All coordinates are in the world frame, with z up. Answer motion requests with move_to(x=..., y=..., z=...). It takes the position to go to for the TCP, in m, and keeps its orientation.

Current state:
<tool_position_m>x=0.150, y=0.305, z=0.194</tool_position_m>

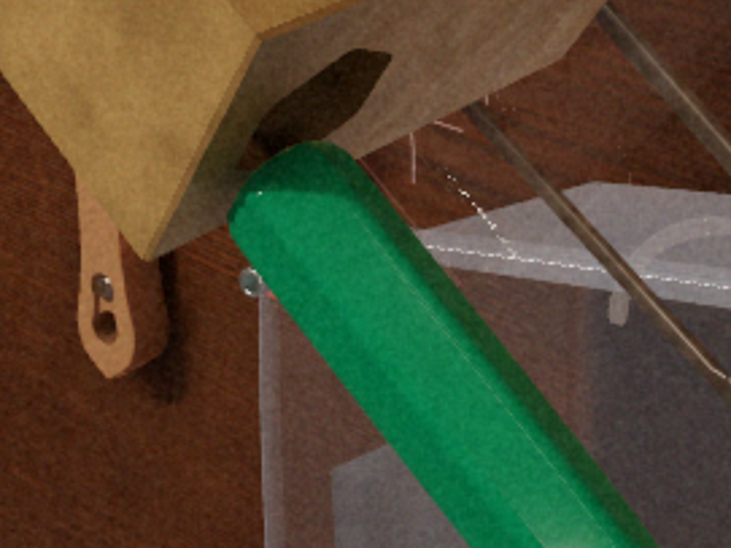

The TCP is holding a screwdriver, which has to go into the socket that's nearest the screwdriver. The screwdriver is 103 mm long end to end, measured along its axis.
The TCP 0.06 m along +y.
move_to(x=0.150, y=0.365, z=0.194)
